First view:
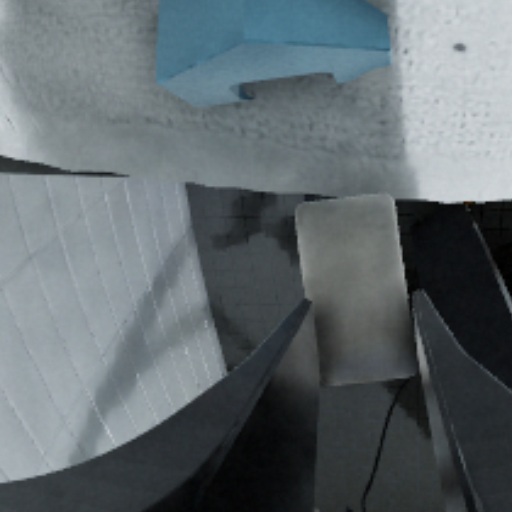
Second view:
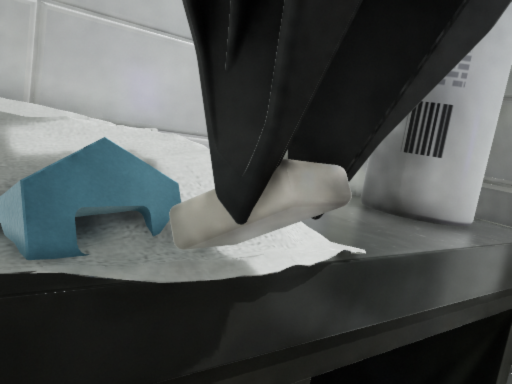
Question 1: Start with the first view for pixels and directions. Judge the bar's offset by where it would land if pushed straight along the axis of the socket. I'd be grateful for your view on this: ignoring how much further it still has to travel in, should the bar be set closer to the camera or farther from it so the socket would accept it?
closer
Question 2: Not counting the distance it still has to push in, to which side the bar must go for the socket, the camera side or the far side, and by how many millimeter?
To the camera side, 4 mm.
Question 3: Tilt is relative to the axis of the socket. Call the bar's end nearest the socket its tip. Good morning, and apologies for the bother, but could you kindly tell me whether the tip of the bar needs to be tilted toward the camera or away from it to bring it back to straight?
Toward
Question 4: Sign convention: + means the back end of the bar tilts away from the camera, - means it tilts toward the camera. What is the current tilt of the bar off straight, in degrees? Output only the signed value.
-3
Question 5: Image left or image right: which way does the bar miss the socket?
Image right
